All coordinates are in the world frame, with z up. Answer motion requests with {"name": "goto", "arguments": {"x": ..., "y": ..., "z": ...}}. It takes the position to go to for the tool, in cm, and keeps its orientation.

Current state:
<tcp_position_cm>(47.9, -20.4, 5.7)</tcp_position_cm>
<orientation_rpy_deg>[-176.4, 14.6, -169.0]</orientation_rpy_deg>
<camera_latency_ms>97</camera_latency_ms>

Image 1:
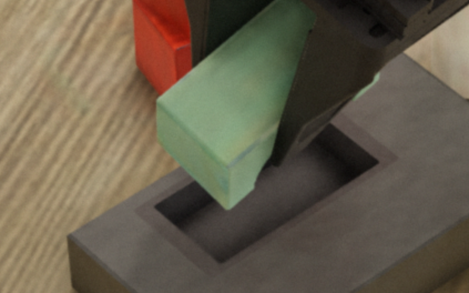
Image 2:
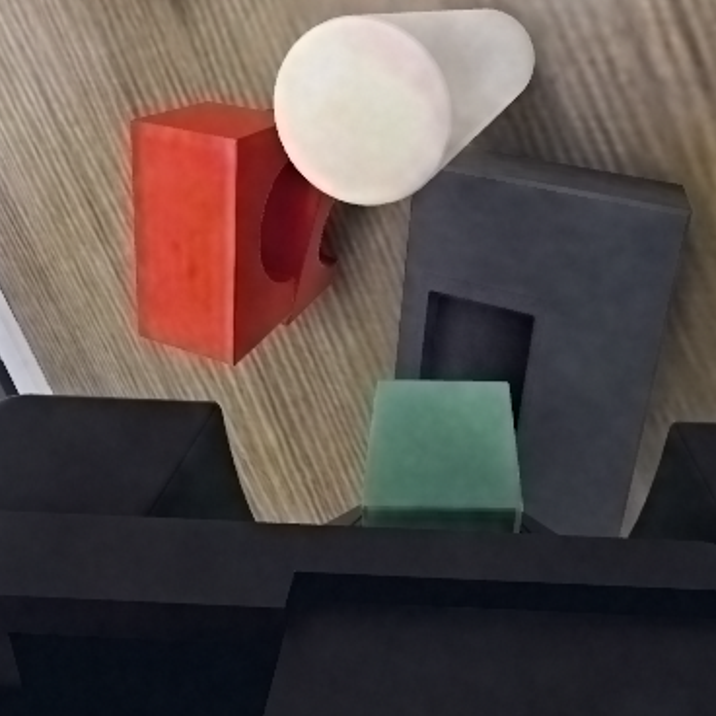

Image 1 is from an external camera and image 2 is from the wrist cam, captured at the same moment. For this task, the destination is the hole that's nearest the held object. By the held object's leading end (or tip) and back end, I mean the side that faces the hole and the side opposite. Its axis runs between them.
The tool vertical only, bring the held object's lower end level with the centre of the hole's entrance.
{"name": "goto", "arguments": {"x": 47.9, "y": -20.4, "z": 2.8}}
